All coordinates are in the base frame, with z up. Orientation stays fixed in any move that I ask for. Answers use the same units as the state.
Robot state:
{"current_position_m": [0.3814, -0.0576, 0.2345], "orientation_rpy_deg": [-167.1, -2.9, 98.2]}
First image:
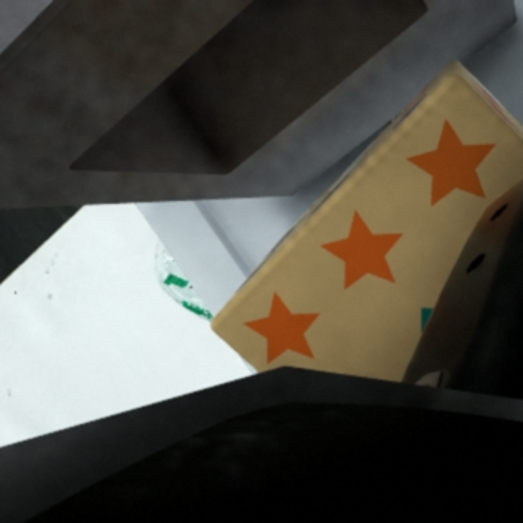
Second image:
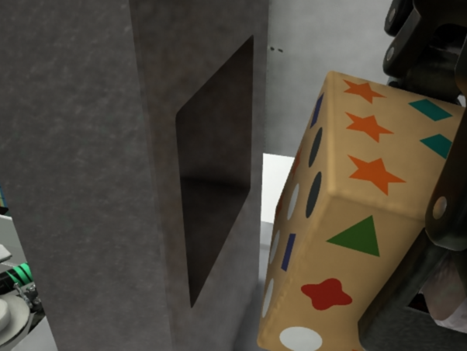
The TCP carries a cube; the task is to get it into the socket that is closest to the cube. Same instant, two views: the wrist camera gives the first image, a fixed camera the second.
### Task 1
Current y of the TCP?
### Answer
-0.0576 m
